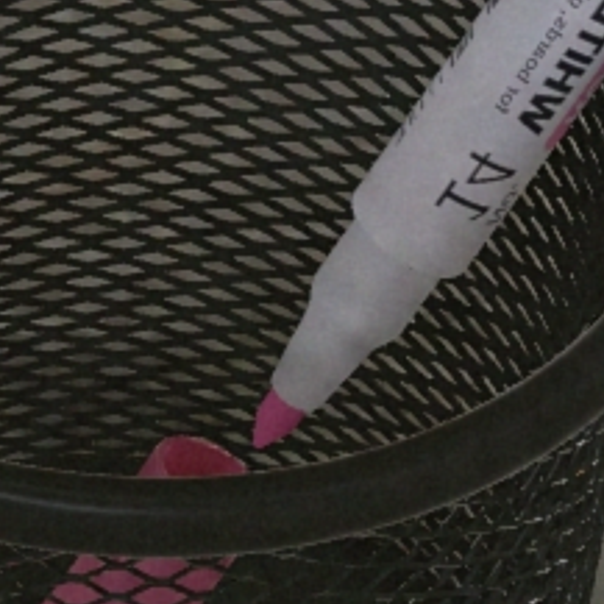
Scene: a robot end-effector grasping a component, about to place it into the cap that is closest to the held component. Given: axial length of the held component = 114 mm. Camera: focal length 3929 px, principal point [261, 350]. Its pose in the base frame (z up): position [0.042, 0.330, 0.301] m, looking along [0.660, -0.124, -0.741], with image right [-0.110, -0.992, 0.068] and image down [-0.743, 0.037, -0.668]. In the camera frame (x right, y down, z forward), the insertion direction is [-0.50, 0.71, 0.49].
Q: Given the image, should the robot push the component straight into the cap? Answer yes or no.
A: Yes. It's lined up and straight, so slide it straight in.
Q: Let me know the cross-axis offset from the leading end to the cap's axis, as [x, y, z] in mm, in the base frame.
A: [0.1, 1.4, 0.7]
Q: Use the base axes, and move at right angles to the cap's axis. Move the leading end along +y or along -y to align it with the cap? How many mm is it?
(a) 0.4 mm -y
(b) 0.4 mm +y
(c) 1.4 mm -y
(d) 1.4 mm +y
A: d
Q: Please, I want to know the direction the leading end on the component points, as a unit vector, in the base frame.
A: [-0.16, 0.47, -0.87]
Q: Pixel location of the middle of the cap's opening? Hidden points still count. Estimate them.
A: [211, 480]
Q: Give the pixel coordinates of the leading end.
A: [257, 445]
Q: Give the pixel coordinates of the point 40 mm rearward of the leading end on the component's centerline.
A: [514, 84]
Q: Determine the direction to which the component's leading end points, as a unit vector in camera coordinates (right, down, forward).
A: [-0.50, 0.72, 0.48]
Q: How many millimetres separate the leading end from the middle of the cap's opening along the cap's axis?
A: 4.9 mm
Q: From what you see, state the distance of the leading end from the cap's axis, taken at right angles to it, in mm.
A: 1.6 mm
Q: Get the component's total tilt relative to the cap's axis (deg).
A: 0.5 degrees
